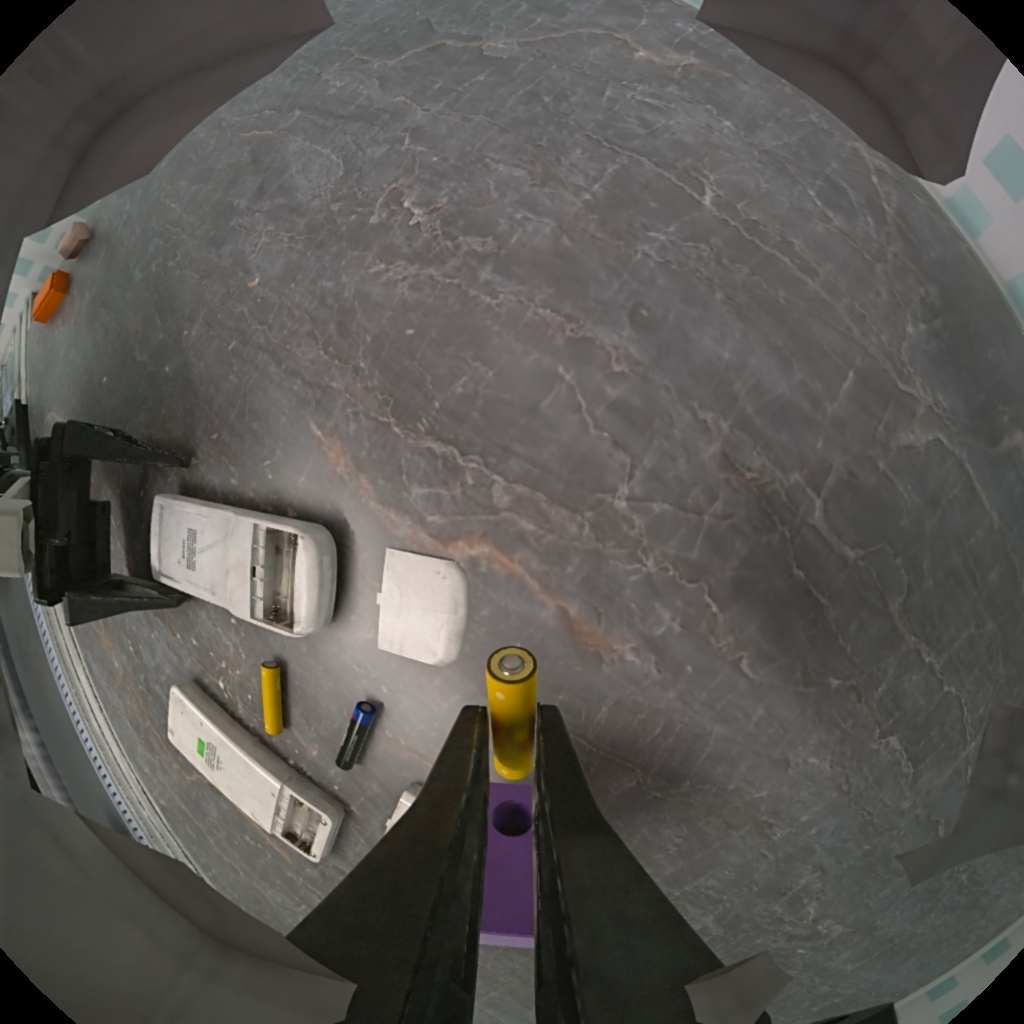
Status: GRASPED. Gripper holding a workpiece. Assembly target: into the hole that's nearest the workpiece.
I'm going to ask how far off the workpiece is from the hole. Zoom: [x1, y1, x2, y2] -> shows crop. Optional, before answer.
[340, 660, 610, 930]
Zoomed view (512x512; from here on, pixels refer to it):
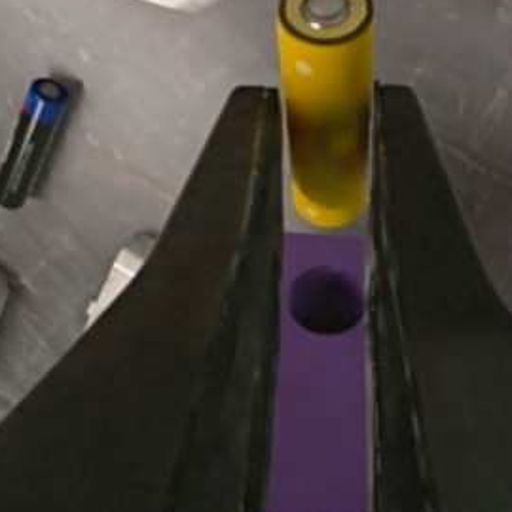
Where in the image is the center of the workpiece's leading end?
(330, 199)
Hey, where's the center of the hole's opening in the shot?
(327, 299)
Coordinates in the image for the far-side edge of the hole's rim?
(328, 264)
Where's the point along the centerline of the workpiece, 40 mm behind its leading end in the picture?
(326, 22)
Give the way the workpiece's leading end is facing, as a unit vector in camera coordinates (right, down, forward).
[0.01, 0.86, 0.51]
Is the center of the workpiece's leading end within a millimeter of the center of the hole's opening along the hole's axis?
no
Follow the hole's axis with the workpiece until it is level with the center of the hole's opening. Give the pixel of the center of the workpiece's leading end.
(327, 323)
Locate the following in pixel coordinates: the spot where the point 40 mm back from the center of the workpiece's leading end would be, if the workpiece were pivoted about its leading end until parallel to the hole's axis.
(334, 17)
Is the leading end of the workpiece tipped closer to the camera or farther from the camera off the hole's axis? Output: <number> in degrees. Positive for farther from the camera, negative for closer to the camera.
1
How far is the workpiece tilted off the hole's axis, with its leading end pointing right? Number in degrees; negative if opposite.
1
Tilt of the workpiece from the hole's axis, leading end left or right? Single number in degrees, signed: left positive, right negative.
-1
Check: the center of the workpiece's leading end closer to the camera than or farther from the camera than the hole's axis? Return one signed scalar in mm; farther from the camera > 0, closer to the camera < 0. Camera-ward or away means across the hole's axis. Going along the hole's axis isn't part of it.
-5.2
